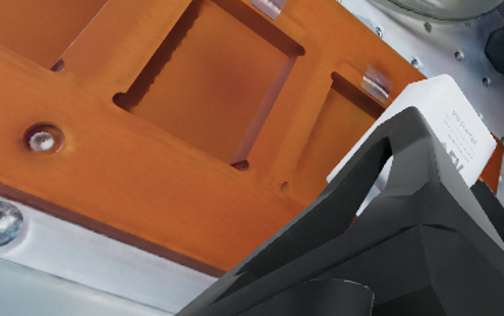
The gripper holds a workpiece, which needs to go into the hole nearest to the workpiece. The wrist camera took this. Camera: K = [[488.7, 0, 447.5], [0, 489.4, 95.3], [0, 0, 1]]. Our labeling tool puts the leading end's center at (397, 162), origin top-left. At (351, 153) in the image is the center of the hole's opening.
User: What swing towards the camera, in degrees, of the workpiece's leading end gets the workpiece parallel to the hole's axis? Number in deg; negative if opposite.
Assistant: 5
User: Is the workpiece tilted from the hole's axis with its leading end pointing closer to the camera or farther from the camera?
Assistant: farther
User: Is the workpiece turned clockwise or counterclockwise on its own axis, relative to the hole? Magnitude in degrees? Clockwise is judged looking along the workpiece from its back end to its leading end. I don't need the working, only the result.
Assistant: 18° clockwise
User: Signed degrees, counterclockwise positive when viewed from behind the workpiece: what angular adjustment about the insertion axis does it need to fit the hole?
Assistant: +18
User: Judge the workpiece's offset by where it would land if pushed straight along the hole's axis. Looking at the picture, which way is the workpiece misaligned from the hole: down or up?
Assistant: Down
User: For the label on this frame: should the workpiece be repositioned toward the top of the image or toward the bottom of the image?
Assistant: Top
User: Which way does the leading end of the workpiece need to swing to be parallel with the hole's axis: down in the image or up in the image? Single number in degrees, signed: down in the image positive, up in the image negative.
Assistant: 4
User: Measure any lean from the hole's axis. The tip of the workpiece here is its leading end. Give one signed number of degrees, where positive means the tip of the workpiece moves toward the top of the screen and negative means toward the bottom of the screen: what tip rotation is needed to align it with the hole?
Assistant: -4
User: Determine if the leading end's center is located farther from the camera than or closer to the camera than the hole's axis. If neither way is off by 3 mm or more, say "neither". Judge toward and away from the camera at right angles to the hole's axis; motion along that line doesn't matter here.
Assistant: farther
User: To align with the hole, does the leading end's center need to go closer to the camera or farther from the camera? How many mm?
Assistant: 7 mm closer
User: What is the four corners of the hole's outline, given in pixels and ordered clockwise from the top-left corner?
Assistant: (333, 68), (407, 124), (370, 241), (278, 192)
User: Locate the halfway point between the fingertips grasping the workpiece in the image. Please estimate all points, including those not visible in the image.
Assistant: (434, 157)
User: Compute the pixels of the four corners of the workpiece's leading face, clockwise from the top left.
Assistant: (406, 84), (455, 150), (388, 249), (324, 178)
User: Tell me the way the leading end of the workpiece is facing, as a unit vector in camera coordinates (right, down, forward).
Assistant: [-0.69, 0.16, 0.70]
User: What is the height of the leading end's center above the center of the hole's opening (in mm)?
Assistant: 15
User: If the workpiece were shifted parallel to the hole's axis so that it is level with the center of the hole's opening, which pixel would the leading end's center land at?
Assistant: (369, 168)
